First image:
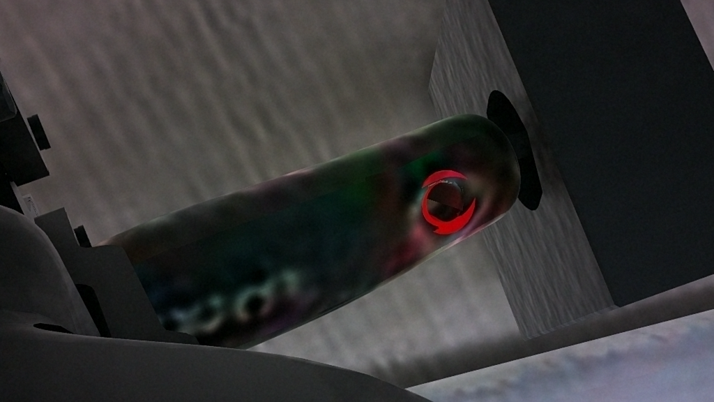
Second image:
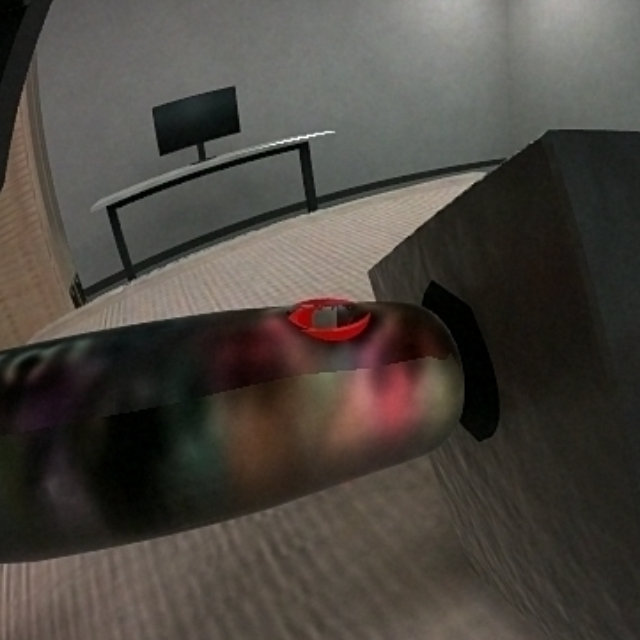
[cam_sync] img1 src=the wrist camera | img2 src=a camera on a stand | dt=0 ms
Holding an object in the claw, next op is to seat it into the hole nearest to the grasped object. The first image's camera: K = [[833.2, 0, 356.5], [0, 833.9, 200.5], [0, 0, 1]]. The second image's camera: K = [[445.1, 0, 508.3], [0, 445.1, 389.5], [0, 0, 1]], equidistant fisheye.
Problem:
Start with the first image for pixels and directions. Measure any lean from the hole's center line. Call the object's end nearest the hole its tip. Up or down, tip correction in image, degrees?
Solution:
Down 6°

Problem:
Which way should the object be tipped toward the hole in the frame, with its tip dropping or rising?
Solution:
dropping

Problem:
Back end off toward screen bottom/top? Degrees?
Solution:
Toward screen bottom, 6°

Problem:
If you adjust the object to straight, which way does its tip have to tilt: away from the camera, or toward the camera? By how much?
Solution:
Toward the camera, 9 degrees

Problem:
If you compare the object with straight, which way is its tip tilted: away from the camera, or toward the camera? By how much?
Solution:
Away from the camera, 9 degrees
